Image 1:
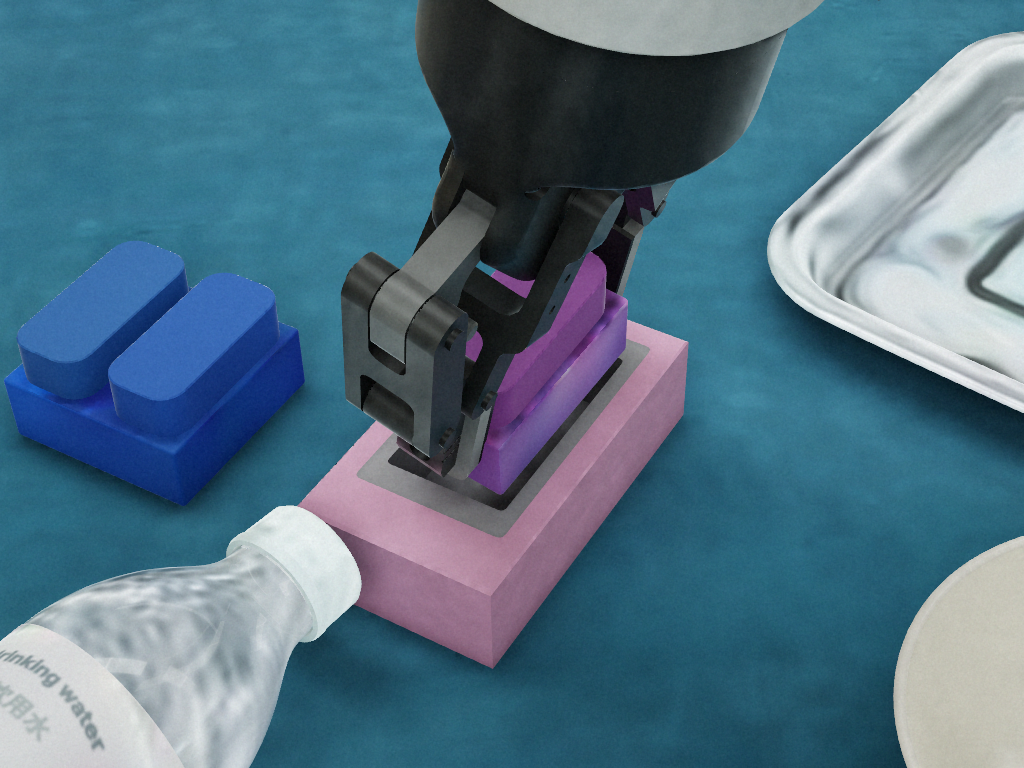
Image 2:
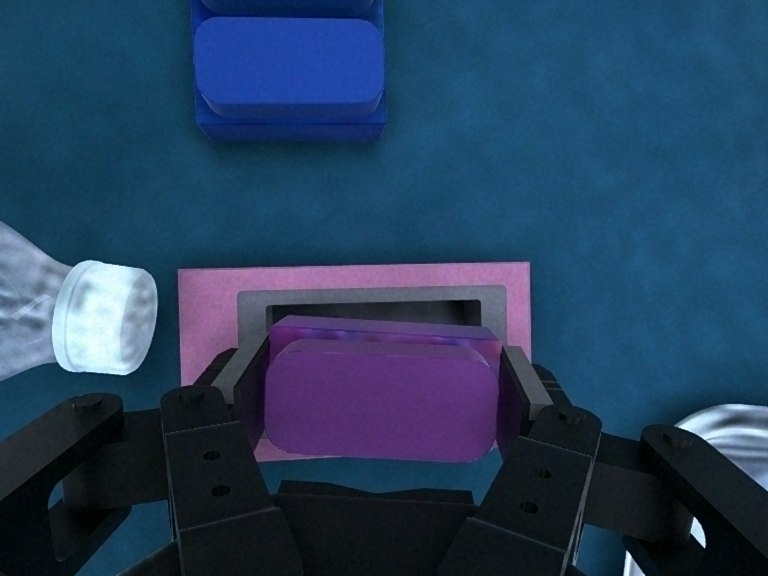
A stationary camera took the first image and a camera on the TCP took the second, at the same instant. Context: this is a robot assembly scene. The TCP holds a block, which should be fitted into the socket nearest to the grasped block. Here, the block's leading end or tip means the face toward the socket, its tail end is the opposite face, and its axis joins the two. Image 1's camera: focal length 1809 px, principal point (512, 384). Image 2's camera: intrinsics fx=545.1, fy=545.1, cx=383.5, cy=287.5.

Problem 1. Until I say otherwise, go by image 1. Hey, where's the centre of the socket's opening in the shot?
(509, 410)
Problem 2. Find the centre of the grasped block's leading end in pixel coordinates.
(520, 396)
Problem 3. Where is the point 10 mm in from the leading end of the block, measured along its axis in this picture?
(519, 372)
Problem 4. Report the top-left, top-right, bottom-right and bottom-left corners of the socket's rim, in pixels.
(514, 318), (625, 360), (503, 512), (385, 462)
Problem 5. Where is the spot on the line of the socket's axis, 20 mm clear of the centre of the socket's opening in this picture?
(508, 355)
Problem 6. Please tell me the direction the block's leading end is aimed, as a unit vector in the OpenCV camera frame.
[0.01, 0.63, 0.78]
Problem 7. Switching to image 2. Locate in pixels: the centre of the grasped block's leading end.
(384, 370)
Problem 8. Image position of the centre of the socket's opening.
(376, 360)
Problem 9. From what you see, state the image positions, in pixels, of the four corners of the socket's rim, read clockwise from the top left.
(265, 305), (481, 299), (483, 412), (268, 423)
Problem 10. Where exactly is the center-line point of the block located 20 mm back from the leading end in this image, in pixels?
(384, 388)
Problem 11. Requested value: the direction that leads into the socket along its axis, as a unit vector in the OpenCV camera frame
[-0.11, -0.02, 0.99]
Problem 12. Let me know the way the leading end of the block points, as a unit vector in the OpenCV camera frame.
[0.01, -0.10, 1.00]
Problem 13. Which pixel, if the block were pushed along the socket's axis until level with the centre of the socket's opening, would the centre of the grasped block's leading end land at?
(383, 367)
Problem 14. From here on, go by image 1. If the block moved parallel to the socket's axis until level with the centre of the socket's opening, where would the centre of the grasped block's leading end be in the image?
(520, 408)
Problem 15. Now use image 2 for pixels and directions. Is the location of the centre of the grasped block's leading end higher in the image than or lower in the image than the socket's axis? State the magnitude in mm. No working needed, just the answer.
2 mm lower
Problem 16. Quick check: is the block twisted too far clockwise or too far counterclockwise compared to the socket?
clockwise
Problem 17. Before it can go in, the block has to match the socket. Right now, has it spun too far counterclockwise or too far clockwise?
clockwise
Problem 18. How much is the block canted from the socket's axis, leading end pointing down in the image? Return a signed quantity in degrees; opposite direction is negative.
-4
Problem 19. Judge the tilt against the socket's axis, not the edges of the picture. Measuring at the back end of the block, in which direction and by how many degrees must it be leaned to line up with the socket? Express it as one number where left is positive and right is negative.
-7°
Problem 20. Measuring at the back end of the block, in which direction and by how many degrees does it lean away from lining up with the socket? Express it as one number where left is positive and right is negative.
+7°
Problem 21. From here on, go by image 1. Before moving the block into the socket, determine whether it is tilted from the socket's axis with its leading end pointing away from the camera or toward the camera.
Away
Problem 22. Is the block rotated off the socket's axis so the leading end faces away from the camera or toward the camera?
Away
